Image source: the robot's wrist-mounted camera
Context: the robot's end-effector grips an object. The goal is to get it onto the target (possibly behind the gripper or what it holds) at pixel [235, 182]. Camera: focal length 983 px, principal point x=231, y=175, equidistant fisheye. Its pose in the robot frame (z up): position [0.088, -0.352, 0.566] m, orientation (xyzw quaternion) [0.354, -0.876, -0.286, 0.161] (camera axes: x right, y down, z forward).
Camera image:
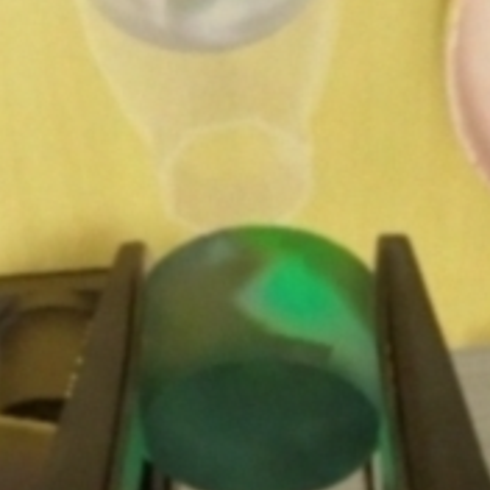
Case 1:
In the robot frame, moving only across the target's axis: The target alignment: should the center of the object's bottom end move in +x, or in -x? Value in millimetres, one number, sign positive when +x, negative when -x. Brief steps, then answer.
Move right ≈ -0.7 mm, along [-0.62, -0.79, 0.00]
Move away from the camera ≈ 3.5 mm, along [-0.79, 0.62, 0.00]
x: -0.7 × -0.62 + 3.5 × -0.79 = -2.3 mm
So: -2.3
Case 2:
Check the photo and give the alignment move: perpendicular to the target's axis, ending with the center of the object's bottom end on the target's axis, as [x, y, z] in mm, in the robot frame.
[-2.3, 2.7, 0.0]
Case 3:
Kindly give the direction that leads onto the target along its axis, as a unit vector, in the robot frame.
[0.00, 0.00, -1.00]
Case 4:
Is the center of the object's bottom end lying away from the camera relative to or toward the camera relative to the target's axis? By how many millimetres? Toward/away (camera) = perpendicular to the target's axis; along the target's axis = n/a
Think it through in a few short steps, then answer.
Leading end at x=259, y=320, target at x=235, y=182
Gap along the axis ≈ 32.5 mm
Pushed straight on, it lands at x=237, y=164
Its miss has a component of 18.0 px toward the camera
Scale that way ≈ 5.16 px/mm
Offset = 18.0 / 5.16 = 3.5 mm
So: 3.5 mm toward
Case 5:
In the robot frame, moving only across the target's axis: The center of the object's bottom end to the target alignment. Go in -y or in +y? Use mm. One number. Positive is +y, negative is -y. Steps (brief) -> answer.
Move right ≈ -0.7 mm, along [-0.62, -0.79, 0.00]
Move away from the camera ≈ 3.5 mm, along [-0.79, 0.62, 0.00]
y: -0.7 × -0.79 + 3.5 × 0.62 = 2.7 mm
So: 2.7
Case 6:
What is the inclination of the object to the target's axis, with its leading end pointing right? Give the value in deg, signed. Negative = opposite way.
5
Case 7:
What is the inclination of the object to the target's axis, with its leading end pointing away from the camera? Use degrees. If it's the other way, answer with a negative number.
1
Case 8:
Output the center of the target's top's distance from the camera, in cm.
15.1 cm
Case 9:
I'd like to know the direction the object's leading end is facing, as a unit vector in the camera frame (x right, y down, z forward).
[0.01, -0.61, 0.79]
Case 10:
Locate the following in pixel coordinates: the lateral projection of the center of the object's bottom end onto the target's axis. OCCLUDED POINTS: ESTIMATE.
x=256, y=339
